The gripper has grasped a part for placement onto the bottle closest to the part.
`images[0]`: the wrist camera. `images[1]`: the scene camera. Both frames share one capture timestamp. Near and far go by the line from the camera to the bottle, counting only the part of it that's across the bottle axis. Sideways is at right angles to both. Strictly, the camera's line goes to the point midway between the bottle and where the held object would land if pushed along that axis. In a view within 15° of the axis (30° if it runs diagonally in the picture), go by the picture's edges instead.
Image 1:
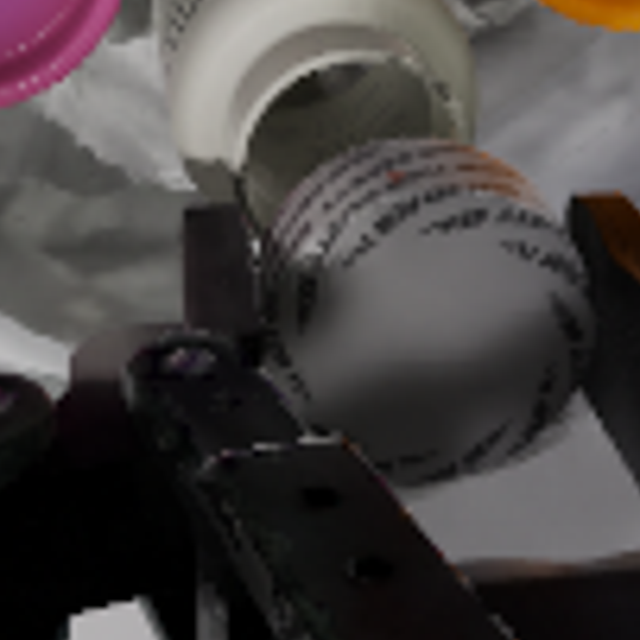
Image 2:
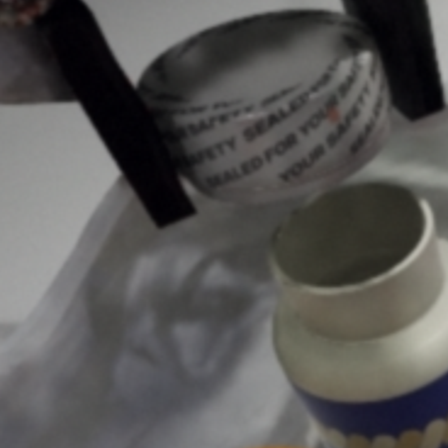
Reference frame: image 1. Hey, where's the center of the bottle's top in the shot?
x=355, y=168
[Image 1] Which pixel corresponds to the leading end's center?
x=404, y=274
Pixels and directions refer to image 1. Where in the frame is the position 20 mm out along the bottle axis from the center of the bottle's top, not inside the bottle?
x=384, y=233
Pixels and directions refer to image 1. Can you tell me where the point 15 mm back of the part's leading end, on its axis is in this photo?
x=426, y=337
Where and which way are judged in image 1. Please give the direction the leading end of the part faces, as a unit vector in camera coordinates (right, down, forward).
[-0.03, -0.45, 0.89]
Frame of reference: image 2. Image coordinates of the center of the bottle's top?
x=350, y=233
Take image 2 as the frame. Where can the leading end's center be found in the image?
x=290, y=145
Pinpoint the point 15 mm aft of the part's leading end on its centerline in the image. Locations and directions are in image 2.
x=261, y=70
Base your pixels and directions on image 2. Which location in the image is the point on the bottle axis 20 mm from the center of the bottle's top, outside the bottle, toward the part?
x=316, y=149
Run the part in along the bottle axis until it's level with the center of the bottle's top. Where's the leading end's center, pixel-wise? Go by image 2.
x=324, y=225
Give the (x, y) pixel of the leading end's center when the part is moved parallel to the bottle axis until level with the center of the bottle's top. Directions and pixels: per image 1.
x=374, y=208
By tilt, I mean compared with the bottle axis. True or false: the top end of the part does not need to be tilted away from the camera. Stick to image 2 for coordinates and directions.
True
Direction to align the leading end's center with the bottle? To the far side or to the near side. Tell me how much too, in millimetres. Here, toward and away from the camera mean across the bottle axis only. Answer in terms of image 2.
Near side, 5.4 mm
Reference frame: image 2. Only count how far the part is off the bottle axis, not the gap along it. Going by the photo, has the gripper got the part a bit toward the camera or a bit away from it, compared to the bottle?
A bit away from the camera, 5.4 mm.
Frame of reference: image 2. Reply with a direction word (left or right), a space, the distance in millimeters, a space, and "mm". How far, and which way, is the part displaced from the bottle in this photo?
left 4.0 mm
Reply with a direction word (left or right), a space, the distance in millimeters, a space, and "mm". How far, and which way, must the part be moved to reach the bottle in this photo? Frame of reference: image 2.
right 4.0 mm
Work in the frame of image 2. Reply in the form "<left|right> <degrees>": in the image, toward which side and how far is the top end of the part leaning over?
right 2
